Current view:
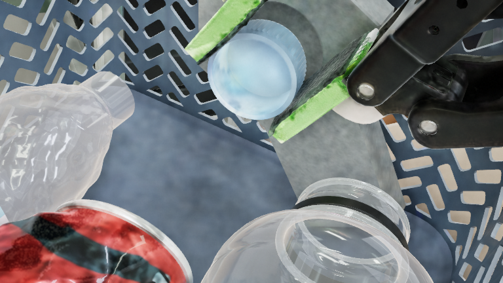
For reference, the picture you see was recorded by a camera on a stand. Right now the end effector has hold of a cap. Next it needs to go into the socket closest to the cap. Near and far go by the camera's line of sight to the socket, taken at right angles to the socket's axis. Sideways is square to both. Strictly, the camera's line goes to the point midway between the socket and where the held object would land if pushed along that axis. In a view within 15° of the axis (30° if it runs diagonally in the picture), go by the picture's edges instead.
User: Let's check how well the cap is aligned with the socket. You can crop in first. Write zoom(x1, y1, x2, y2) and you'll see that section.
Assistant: zoom(170, 0, 360, 190)
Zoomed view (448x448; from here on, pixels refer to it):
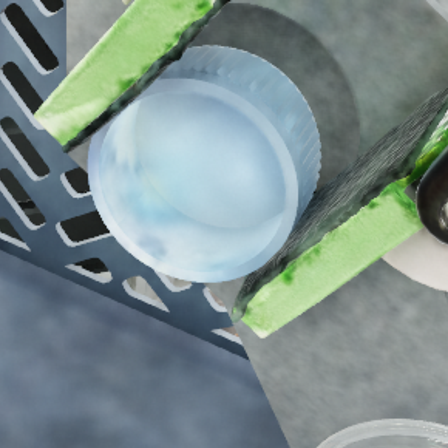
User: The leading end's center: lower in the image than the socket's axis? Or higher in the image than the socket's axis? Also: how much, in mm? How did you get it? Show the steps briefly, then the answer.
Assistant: Leading end at [224, 140], socket at [253, 113]
Gap along the axis ≈ 9.7 mm
Pushed straight in, it lands at [254, 112]
Its miss has a component of 0.1 px up in the image
Scale that way ≈ 6.59 px/mm
Offset = 0.1 / 6.59 = 0.0 mm
Answer: 0.0 mm
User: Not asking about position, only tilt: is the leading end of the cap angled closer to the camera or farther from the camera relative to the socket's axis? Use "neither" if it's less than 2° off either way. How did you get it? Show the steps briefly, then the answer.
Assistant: If it were straight, the cap would be seen about 39° from end-on
It's seen about 28° from end-on
Its back end leans 39 - 28 = 11° closer to the camera, so its leading end points farther from the camera
Answer: Farther
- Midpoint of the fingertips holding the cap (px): [182, 186]
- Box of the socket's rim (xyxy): [153, 2, 359, 214]
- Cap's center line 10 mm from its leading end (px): [204, 166]
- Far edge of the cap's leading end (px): [163, 200]
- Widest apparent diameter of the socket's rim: 231 px
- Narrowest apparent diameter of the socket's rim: 183 px
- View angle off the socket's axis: 38°
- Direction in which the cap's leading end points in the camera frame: [0.31, -0.49, 0.82]
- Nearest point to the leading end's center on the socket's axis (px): [223, 141]
